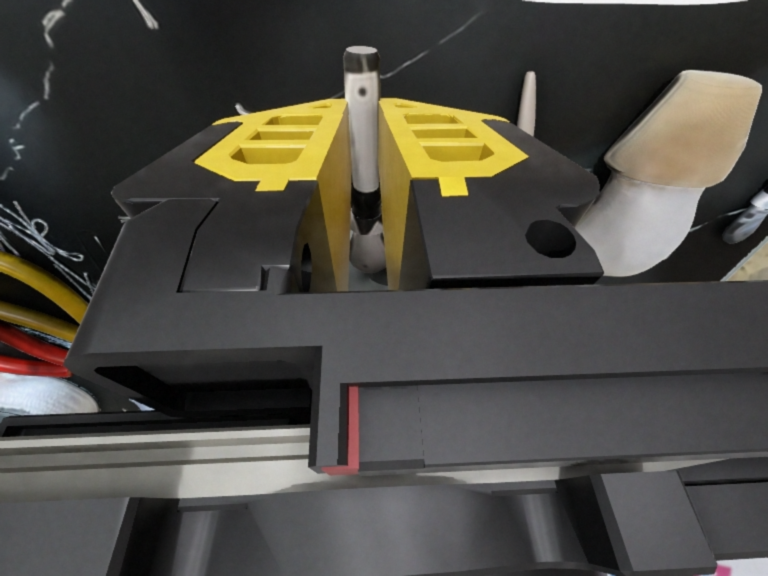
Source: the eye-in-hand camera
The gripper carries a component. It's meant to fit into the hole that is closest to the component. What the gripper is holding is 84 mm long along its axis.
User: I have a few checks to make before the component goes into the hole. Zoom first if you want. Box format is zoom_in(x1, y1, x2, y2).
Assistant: zoom_in(270, 100, 480, 310)
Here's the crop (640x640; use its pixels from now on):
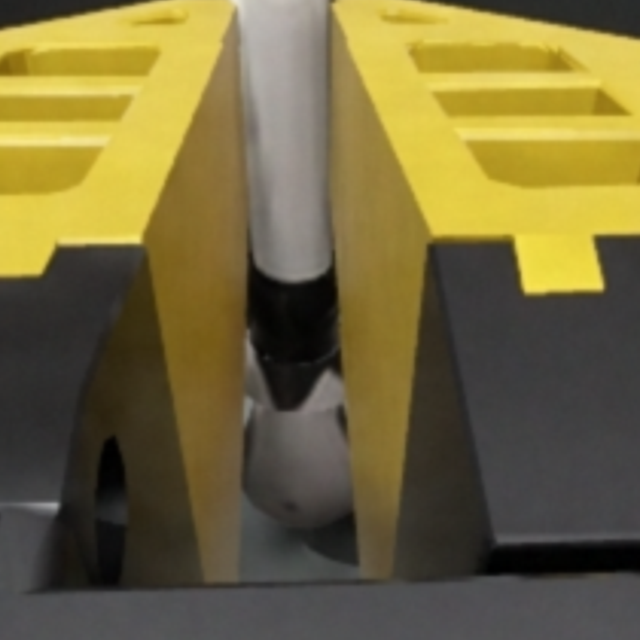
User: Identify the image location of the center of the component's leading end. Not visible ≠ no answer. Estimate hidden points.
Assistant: (303, 518)
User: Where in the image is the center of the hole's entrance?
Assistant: (368, 539)
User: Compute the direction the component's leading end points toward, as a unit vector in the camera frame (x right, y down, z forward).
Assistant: [-0.02, 0.56, 0.83]
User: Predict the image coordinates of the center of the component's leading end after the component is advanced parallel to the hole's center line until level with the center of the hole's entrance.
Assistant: (303, 528)
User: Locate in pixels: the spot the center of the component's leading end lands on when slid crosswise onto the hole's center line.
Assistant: (369, 528)
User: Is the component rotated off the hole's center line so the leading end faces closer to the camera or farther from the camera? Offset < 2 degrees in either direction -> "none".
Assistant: none
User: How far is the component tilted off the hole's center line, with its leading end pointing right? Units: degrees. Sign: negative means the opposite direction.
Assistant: 0.4
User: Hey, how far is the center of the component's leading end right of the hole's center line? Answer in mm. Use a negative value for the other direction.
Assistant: -9.2
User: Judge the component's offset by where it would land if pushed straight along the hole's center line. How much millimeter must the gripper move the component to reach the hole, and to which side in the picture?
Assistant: 9.2 mm to the right
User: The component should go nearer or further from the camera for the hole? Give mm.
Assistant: Nearer, 1.5 mm.
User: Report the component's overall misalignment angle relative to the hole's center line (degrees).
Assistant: 1.1
